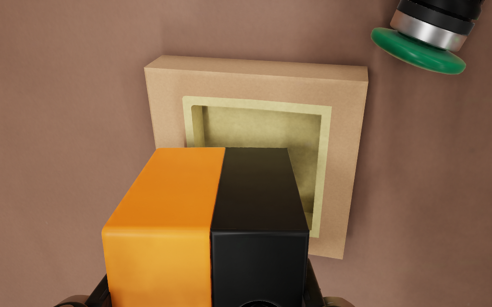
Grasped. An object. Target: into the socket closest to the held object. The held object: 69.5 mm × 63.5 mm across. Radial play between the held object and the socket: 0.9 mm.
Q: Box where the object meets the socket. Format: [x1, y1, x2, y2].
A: [50, 7, 350, 307]
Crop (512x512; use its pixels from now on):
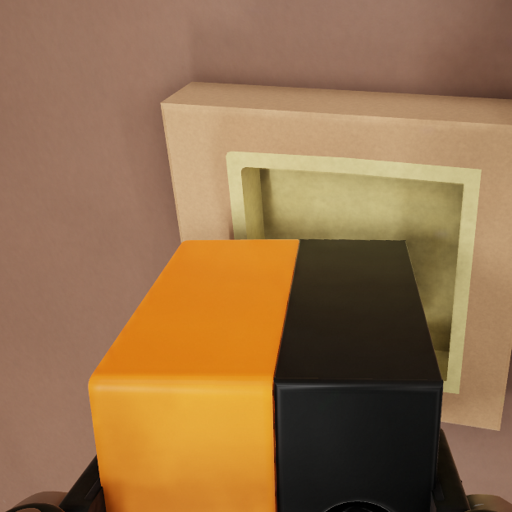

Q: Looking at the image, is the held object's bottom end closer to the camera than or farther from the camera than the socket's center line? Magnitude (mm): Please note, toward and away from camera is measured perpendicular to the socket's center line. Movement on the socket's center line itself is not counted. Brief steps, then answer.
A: Leading end at (295, 345), socket at (348, 278)
Gap along the axis ≈ 18.7 mm
Pushed straight in, it lands at (312, 310)
Its miss has a component of 43.8 px farther from the camera
Scale that way ≈ 2.53 px/mm
Offset = 43.8 / 2.53 = 17.3 mm
Answer: Farther, 17.3 mm

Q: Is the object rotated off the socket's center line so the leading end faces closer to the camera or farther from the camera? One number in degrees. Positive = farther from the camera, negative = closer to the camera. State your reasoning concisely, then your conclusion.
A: If it were straight, the object would be seen about 41° from end-on
It's seen about 28° from end-on
Its back end leans 41 - 28 = 13° closer to the camera, so its leading end points farther from the camera
Answer: 13

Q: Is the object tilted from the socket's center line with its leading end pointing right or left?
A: Left

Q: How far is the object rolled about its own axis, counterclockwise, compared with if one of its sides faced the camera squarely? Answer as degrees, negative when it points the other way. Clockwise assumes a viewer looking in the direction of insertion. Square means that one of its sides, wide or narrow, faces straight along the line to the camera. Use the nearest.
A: 8
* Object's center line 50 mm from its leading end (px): (281, 446)
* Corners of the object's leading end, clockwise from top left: (183, 235), (405, 238), (395, 442), (197, 439)
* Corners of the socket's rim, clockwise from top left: (240, 164), (463, 182), (446, 381), (257, 354)
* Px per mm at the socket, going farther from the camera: 2.6
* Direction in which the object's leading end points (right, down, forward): [0.01, -0.34, 0.94]
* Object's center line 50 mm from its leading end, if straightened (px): (236, 471)
